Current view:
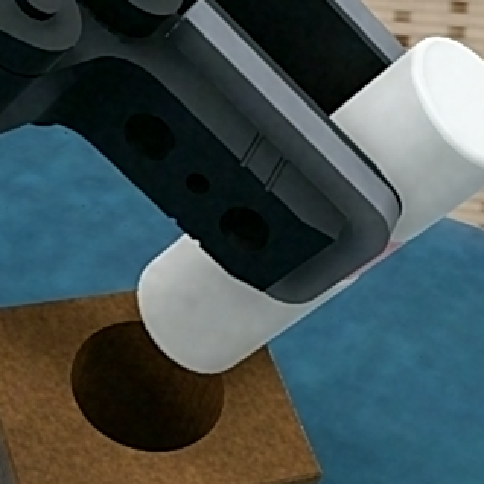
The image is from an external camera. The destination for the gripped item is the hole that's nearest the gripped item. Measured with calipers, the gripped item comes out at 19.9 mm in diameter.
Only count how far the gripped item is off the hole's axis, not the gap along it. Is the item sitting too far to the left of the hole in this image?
No
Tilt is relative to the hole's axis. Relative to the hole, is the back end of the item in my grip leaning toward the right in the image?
Yes
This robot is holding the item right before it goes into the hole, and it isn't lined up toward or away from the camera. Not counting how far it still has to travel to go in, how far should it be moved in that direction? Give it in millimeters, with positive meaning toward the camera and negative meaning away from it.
+11.4 mm
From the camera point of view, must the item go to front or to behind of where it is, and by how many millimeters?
To front, 11.4 mm
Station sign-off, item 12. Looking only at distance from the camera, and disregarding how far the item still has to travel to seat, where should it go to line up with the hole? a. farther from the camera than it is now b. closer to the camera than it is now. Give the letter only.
b
